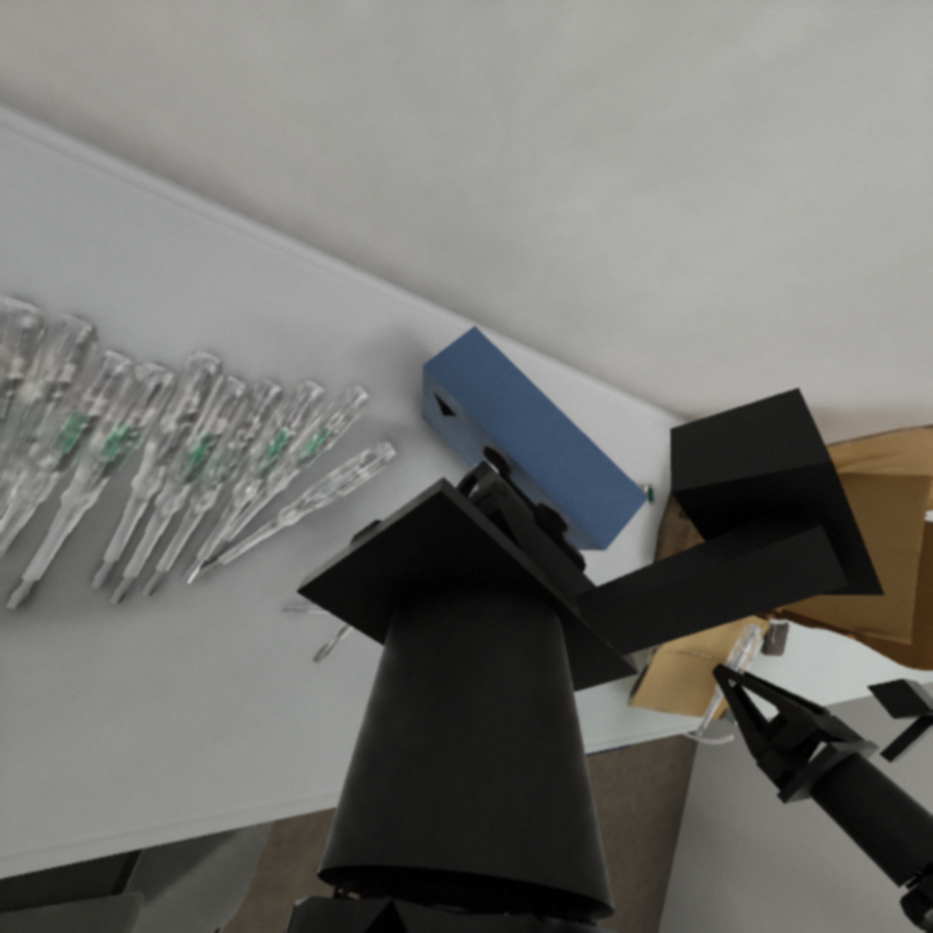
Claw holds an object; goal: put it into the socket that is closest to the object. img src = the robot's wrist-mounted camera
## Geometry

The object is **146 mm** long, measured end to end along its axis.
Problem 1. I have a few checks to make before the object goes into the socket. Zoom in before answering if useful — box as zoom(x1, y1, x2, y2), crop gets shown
zoom(420, 390, 570, 540)
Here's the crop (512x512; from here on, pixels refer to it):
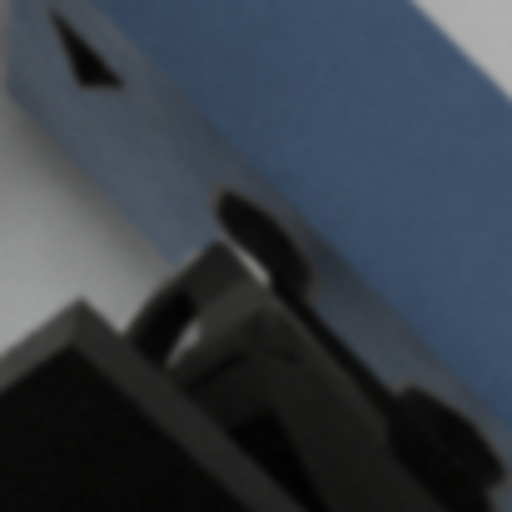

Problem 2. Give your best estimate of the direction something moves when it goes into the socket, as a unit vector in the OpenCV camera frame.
[0.71, -0.65, 0.27]

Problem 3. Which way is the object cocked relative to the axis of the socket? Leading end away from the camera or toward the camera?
Toward

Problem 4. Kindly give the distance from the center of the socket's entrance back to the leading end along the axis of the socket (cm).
0.6 cm

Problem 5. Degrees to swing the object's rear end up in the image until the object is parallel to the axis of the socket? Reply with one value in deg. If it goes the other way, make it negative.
4

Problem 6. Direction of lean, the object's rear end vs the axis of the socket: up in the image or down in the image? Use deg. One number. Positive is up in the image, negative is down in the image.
-4

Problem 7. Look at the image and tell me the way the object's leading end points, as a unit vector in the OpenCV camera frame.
[0.67, -0.73, 0.12]

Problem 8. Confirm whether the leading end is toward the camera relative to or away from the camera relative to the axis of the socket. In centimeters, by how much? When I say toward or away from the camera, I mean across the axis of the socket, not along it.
Unclear from this view: somewhere between 1.0 cm toward and 0.2 cm away. I'd look again from closer, or from another side.

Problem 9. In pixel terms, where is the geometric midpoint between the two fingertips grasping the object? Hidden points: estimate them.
[223, 279]

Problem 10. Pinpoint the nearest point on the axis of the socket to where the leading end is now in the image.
[243, 265]

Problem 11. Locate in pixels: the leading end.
[246, 260]

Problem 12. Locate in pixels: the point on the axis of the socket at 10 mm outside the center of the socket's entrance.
[226, 282]

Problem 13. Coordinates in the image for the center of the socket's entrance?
[264, 245]

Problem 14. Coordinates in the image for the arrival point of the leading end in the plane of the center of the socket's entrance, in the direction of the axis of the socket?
[268, 240]
